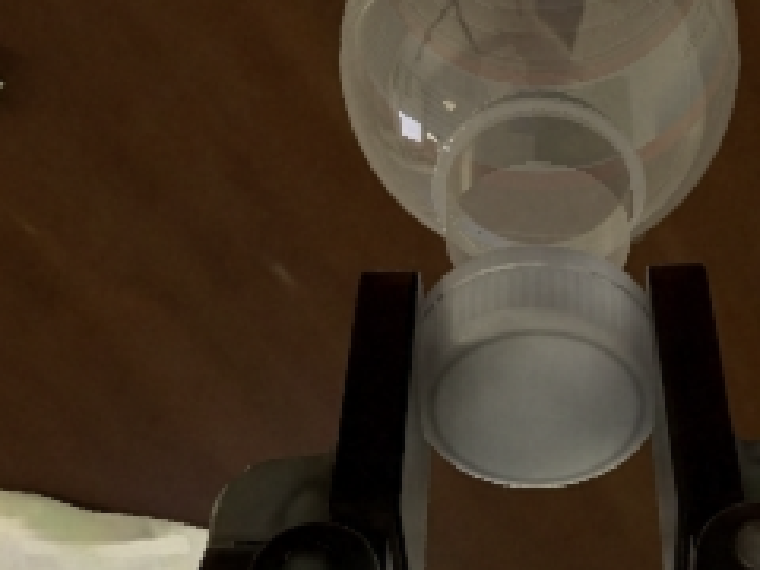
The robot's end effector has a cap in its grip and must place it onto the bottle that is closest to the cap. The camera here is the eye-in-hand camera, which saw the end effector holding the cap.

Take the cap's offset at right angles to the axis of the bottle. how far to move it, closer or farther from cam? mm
farther, 4.0 mm

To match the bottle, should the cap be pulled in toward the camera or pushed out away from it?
Pushed out

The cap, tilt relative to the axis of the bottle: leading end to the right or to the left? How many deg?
Left, 0.7°
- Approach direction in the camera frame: [-0.01, -0.57, 0.82]
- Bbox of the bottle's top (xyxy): [444, 161, 631, 311]

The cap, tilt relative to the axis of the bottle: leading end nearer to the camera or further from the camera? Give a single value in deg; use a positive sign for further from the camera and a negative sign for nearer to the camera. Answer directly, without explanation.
-2.7
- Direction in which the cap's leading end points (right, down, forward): [-0.02, -0.60, 0.80]
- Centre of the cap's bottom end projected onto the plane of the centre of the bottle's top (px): [537, 214]
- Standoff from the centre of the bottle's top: 24.9 mm
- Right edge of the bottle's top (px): [632, 240]
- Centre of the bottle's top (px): [538, 239]
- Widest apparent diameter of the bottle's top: 187 px
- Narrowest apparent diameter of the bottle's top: 149 px
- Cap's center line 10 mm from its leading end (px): [536, 398]
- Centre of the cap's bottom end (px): [536, 337]
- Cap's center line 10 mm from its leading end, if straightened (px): [535, 395]
